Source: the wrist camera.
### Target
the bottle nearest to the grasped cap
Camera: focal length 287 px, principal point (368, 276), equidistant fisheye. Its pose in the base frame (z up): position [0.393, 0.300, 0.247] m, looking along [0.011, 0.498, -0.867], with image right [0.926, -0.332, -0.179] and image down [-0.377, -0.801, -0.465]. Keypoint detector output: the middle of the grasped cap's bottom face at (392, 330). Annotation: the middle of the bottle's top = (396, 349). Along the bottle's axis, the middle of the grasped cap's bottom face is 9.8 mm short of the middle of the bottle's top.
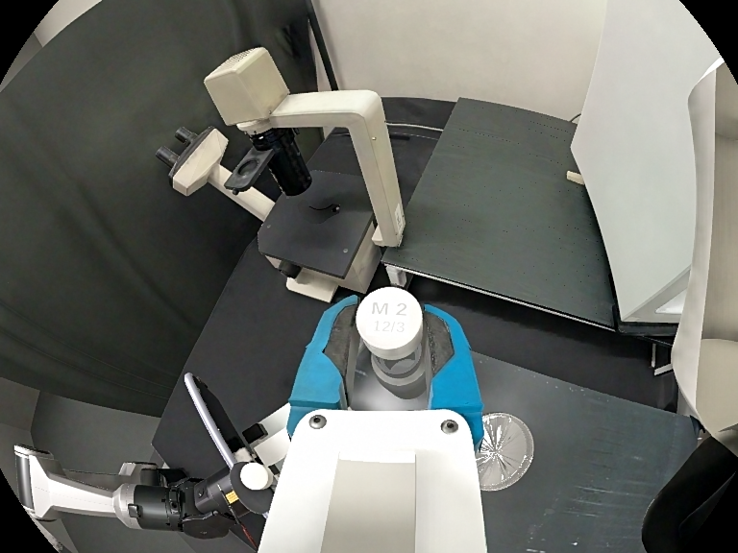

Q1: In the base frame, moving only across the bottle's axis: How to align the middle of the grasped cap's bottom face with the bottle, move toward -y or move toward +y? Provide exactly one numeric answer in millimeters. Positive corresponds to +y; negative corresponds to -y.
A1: -11.2

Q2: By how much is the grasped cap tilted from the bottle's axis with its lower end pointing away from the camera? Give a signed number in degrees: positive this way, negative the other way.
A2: 0

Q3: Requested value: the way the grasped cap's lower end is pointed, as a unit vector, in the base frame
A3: [-0.01, 0.01, -1.00]

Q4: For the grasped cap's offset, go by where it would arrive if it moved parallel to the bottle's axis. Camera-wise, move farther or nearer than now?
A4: Nearer

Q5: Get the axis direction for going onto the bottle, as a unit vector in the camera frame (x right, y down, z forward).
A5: [0.18, 0.46, 0.87]

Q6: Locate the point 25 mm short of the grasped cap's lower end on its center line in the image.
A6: (388, 317)

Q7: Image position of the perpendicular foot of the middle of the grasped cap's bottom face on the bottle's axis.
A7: (395, 346)

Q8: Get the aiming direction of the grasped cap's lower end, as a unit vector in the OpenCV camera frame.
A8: [0.17, 0.46, 0.87]

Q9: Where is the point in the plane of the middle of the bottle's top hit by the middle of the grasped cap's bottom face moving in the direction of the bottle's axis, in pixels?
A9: (394, 334)

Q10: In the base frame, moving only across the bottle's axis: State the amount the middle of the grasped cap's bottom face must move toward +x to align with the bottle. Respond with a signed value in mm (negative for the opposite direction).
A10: -2.7

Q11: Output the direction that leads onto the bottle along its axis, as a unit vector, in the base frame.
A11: [0.00, 0.00, -1.00]
